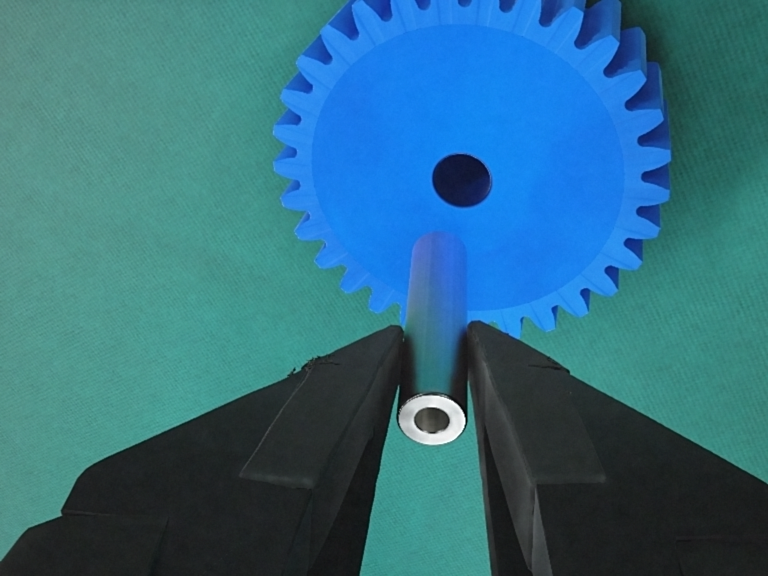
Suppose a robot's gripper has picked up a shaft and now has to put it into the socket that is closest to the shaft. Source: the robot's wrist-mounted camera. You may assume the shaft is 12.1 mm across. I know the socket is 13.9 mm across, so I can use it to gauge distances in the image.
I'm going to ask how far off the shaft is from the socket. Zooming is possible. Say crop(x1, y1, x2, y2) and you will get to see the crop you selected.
crop(230, 40, 590, 400)
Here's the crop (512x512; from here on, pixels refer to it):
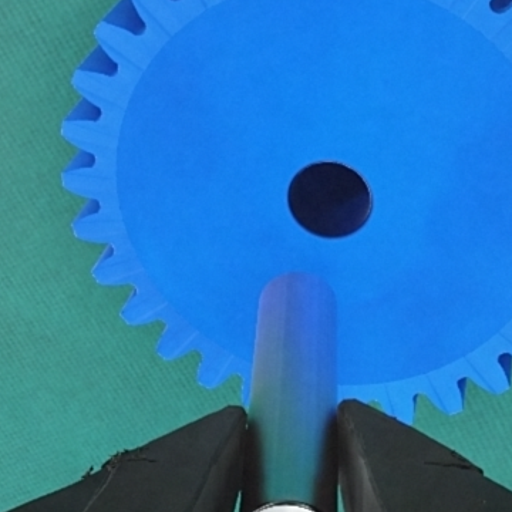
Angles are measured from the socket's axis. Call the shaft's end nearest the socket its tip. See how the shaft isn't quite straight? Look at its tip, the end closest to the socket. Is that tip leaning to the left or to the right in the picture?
Left
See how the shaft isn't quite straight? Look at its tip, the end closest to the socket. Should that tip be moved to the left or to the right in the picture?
Right
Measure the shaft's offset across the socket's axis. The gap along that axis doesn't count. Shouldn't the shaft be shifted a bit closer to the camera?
Yes
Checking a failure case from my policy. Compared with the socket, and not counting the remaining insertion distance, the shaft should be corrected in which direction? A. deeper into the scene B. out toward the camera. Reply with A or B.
B
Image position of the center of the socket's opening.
(329, 200)
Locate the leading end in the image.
(298, 304)
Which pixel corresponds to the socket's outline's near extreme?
(342, 165)
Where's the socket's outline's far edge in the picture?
(317, 234)
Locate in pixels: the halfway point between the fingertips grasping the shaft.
(291, 440)
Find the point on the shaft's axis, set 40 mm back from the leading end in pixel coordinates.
(290, 469)
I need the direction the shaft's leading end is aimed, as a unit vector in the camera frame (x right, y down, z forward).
[0.08, -0.56, 0.82]
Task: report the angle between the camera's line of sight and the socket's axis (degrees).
28°
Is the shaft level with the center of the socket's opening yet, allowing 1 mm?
No
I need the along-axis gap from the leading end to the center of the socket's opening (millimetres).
29.5 mm
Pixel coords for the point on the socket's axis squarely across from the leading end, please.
(299, 286)
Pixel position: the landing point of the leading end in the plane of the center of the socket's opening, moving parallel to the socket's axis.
(328, 217)
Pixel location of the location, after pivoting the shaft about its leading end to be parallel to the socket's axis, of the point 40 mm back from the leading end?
(242, 463)
